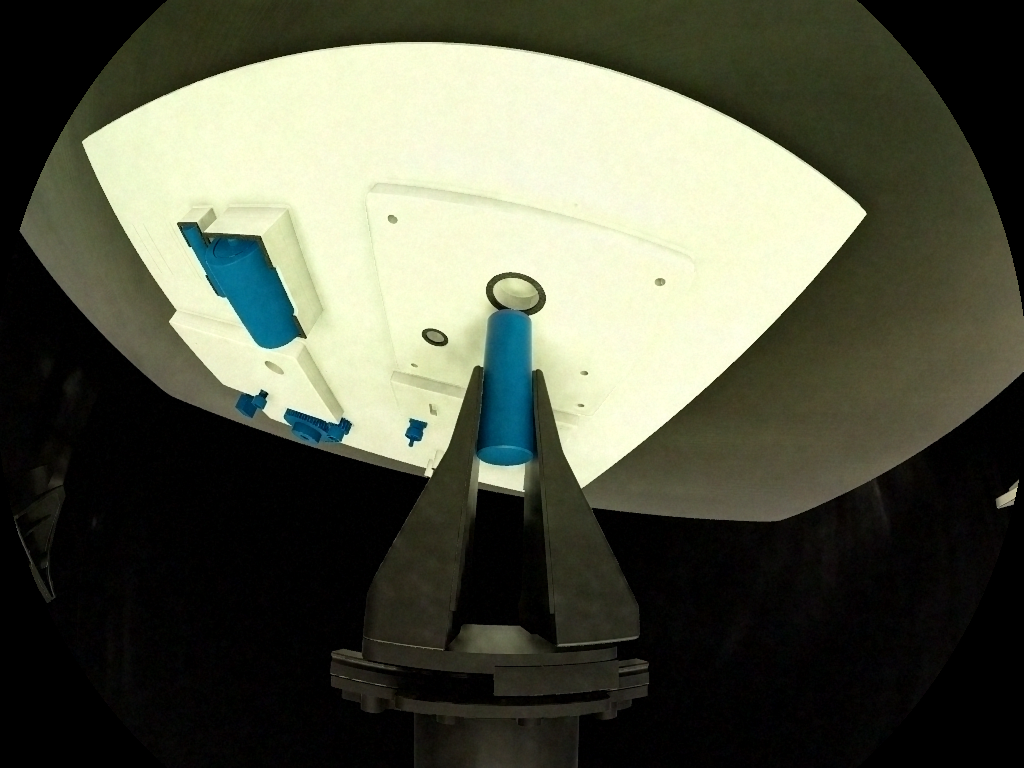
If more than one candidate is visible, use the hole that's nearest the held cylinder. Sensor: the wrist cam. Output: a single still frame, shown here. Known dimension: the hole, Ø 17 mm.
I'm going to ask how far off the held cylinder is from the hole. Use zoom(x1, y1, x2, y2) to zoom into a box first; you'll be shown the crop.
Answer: zoom(390, 260, 640, 510)
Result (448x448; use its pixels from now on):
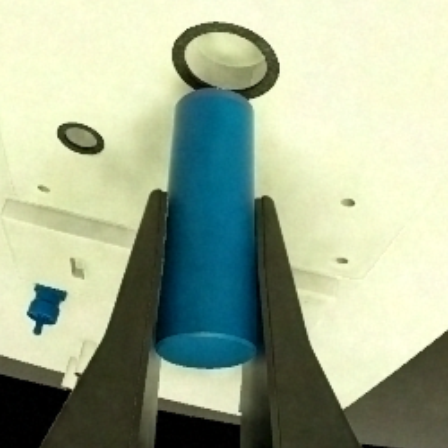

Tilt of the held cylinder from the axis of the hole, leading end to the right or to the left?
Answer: Left

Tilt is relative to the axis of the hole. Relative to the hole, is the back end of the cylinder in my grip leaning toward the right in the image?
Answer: Yes

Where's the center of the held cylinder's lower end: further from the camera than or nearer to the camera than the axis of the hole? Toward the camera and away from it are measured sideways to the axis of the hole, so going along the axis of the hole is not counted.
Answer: Further

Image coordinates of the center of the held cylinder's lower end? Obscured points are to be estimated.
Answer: x=214, y=113

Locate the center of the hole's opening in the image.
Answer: x=225, y=63

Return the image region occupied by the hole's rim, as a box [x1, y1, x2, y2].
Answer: [184, 32, 267, 93]

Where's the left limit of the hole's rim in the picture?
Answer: x=183, y=53

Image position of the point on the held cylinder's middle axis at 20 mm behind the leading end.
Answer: x=211, y=198

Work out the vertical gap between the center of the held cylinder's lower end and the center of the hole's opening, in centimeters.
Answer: 1.07

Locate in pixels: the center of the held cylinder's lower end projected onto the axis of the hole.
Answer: x=214, y=101

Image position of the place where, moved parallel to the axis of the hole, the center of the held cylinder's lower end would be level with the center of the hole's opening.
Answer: x=224, y=75

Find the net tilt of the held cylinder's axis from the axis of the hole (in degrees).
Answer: 10
